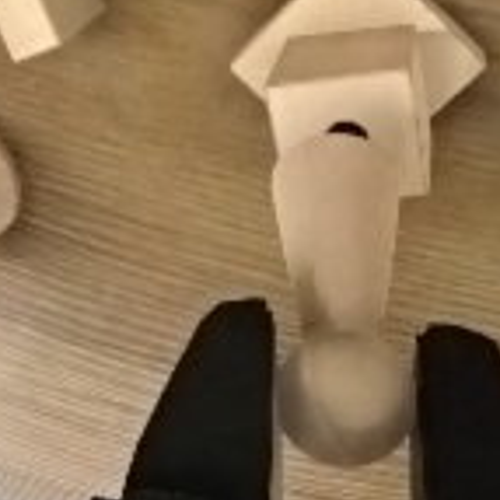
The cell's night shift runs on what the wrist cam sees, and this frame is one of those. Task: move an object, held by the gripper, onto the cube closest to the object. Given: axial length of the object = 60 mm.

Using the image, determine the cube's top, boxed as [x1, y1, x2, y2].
[260, 68, 430, 208]
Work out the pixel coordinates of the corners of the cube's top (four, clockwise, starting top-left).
(260, 84), (411, 68), (430, 196), (287, 208)
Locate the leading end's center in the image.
(336, 184)
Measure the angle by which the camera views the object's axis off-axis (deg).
39.2°
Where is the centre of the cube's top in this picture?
(346, 142)
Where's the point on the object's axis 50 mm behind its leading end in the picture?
(345, 398)
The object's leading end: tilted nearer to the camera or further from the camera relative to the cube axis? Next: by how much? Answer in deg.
Nearer, 8.1°
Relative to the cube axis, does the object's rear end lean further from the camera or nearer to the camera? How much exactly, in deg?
Further, 8.1°
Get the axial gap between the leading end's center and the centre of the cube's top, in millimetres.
18.5 mm
